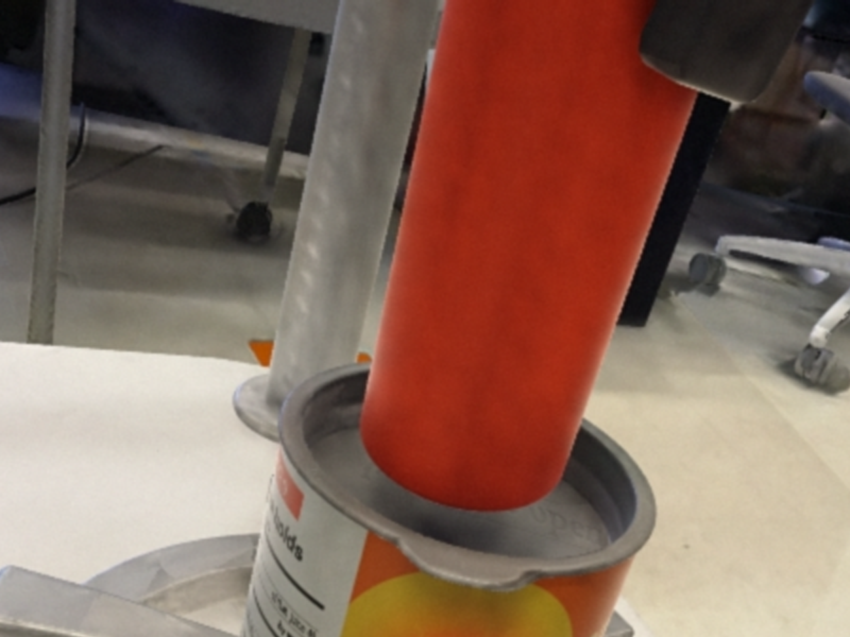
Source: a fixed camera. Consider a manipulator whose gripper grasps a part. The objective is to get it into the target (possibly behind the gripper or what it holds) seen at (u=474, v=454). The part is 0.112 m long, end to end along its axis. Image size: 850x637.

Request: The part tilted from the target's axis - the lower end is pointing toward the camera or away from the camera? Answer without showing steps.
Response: away

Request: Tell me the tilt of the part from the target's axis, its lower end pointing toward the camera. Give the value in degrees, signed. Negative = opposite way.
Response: -7

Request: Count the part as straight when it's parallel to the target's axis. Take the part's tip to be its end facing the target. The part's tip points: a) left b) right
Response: b

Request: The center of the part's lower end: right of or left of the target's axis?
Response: left

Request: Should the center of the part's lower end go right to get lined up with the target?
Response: yes

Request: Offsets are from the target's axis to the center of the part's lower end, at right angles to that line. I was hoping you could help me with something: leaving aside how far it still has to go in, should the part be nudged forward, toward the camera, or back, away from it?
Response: back

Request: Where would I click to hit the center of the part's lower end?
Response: [461, 448]

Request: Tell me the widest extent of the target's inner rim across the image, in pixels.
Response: 345

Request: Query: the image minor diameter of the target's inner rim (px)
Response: 167

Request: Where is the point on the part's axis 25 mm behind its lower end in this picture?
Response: [497, 319]

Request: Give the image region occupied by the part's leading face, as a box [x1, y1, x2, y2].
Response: [358, 388, 560, 516]

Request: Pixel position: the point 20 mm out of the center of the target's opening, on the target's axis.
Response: [508, 351]

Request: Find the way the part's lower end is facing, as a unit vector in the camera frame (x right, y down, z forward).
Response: [-0.27, 0.78, 0.56]

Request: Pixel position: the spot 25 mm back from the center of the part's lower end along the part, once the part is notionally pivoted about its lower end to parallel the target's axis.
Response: [505, 313]

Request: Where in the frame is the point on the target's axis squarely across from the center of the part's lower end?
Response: [479, 439]

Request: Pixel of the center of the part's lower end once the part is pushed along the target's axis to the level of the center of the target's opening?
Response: [456, 463]

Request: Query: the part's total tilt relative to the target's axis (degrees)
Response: 7
